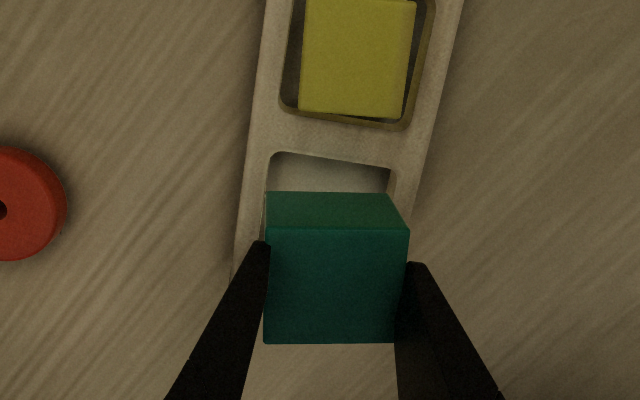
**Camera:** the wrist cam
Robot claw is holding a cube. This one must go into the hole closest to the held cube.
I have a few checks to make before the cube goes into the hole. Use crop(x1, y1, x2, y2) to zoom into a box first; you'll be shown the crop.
crop(180, 100, 460, 380)
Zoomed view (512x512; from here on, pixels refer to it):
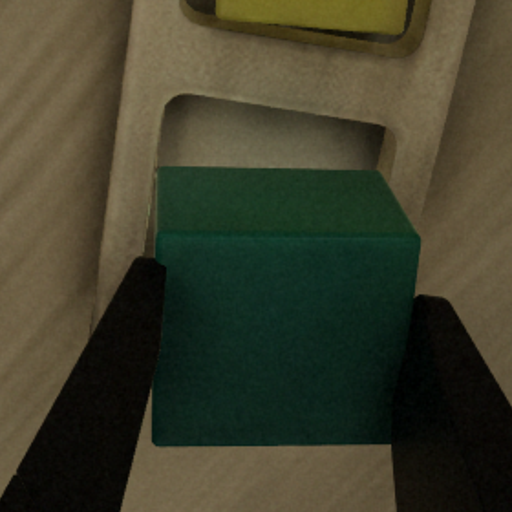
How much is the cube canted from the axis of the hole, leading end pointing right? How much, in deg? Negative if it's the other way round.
-4
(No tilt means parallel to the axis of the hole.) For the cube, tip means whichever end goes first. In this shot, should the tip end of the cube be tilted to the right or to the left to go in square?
It should be tilted to the right.
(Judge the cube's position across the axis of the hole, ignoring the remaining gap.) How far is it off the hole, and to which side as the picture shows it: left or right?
0.6 mm to the left
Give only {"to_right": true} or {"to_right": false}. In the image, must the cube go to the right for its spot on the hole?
{"to_right": true}
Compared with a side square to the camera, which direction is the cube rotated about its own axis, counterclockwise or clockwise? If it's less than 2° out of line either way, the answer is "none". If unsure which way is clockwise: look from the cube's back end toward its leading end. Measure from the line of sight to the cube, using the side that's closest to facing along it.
Clockwise
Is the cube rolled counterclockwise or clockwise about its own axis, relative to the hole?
Counterclockwise
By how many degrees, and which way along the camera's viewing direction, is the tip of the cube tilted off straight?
2° toward the camera
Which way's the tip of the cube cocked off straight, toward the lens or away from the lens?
Toward
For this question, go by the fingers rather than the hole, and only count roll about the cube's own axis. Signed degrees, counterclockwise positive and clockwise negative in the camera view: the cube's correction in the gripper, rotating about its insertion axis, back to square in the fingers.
-8°
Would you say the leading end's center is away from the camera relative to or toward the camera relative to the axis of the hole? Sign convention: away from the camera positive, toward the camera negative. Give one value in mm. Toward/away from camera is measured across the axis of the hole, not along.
-0.1
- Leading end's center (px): [264, 263]
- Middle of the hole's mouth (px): [263, 217]
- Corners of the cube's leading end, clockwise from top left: [156, 163], [382, 168], [361, 353], [152, 353]
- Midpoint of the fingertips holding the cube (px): [274, 296]
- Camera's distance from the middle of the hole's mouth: 16.6 cm
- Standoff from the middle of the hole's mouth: 19.3 mm
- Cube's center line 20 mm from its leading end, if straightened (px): [269, 324]
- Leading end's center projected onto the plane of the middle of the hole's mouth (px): [260, 217]
